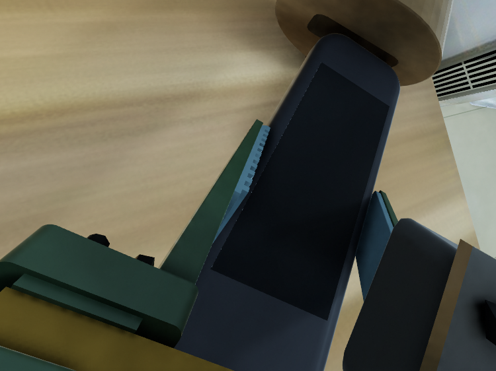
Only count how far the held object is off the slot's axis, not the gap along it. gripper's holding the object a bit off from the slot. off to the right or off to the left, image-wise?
to the right

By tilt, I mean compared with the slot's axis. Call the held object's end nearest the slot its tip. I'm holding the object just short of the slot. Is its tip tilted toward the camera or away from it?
Away from the camera.

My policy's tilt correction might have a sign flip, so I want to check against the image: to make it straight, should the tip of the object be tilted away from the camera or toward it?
The tip should be tilted toward the camera.

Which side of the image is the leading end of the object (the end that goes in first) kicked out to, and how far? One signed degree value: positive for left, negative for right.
-2°

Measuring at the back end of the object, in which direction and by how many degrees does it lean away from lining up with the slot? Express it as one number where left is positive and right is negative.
+2°
